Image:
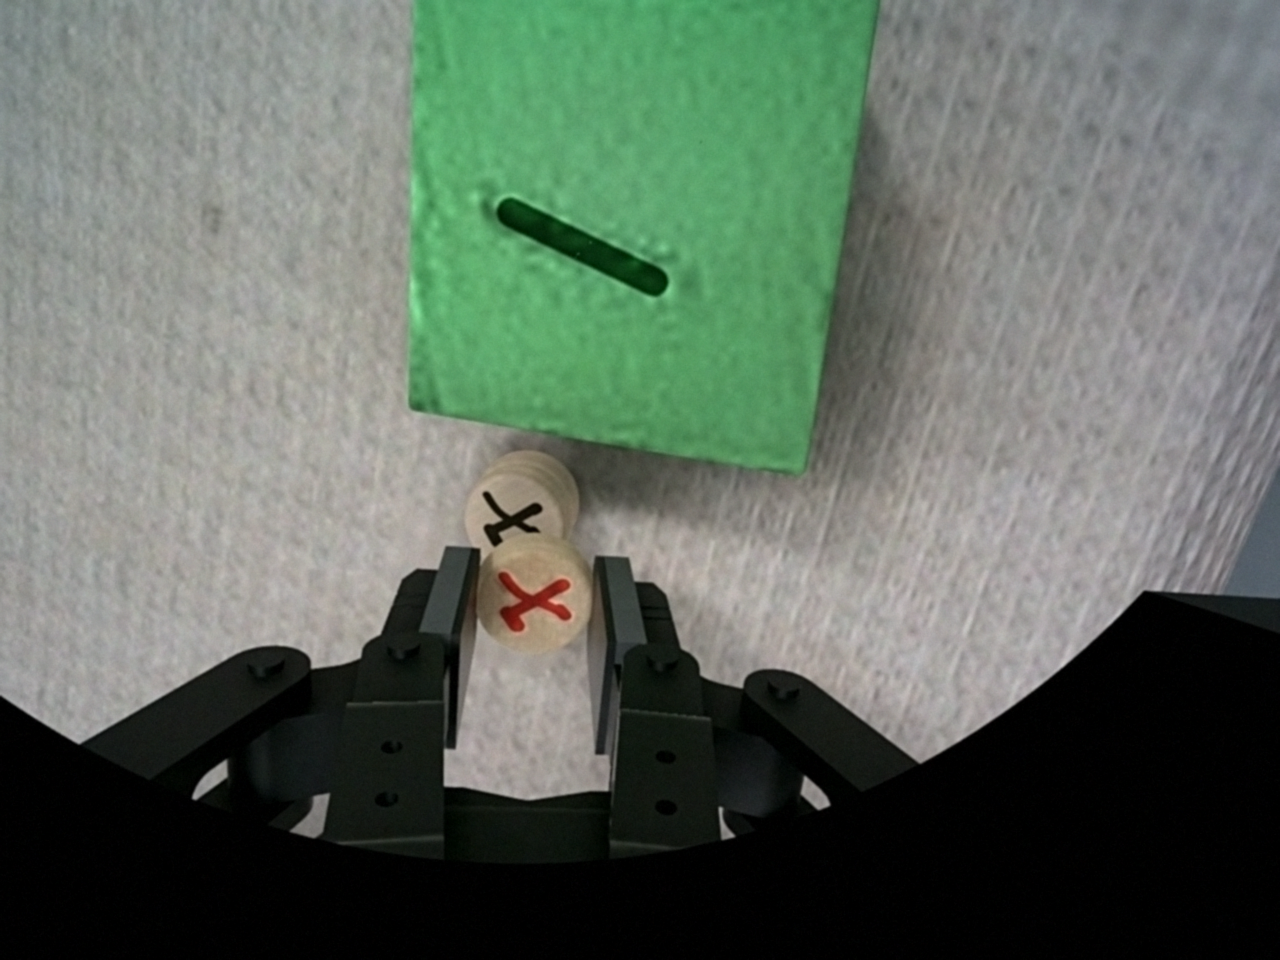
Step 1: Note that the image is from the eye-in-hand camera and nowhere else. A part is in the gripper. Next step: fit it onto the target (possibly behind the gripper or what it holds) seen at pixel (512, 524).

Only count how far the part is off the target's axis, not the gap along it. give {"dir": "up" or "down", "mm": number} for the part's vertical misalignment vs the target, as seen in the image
{"dir": "down", "mm": 7.9}
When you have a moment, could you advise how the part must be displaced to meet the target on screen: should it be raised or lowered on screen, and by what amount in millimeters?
Raised, 7.9 mm
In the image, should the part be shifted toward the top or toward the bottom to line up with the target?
Toward the top
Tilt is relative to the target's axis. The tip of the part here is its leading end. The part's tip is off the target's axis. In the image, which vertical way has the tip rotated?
Up
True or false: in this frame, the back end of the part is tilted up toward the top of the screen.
False
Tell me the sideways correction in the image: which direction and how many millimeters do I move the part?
Left, 9.3 mm
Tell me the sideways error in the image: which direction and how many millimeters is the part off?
Right, 9.3 mm
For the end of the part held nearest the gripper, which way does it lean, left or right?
right
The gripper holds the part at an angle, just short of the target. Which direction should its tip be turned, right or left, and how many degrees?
Right, 15 degrees
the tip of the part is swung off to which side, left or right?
left
